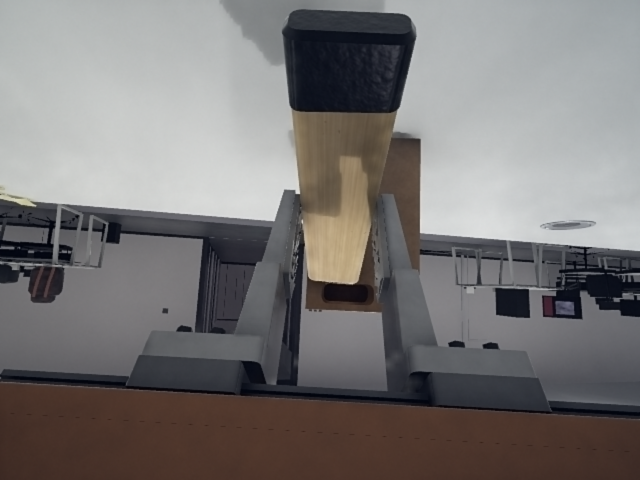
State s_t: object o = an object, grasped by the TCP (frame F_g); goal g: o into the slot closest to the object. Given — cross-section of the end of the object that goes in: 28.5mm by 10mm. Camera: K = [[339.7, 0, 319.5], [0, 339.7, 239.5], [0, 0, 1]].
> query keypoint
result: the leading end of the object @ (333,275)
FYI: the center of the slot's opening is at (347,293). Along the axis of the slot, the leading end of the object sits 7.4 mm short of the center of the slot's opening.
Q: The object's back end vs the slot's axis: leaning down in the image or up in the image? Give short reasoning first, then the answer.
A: Leading end at (333,275)
50 mm back along its center line: (336,229)
If it were straight, that would be at (332,270)
The difference has a component of 42.1 px up in the image
At about 2.31 px/mm, that's 42.1 / 2.31 = 18.2 mm
Its back end leans asin(18.2 / 50) = 21° that way, so its leading end points down in the image
Final answer: up

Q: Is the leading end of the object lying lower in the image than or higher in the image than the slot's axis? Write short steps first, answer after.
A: Leading end at (333,275), slot at (347,293)
Gap along the axis ≈ 7.4 mm
Pushed straight in, it lands at (333,275)
Its miss has a component of 18.5 px up in the image
Scale that way ≈ 1.72 px/mm
Offset = 18.5 / 1.72 = 10.8 mm
Final answer: higher

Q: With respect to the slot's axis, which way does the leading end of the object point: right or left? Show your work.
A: Leading end at (333,275)
50 mm back along its center line: (336,229)
If it were straight, that would be at (332,270)
The difference has a component of 3.8 px right
At about 2.33 px/mm, that's 3.8 / 2.33 = 1.6 mm
Its back end leans asin(1.6 / 50) = 2° that way, so its leading end points left
Final answer: left

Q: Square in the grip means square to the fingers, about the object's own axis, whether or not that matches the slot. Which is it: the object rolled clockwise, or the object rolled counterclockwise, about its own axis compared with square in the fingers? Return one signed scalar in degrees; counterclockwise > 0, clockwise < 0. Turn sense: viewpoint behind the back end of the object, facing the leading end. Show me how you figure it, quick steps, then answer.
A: Across its leading end, its midline runs from (308,272) to (358,277)
Square in the fingers, that would run from (308,273) to (358,276)
So it's rolled about 2° clockwise
Final answer: -2

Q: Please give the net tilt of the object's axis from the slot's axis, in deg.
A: 21 degrees
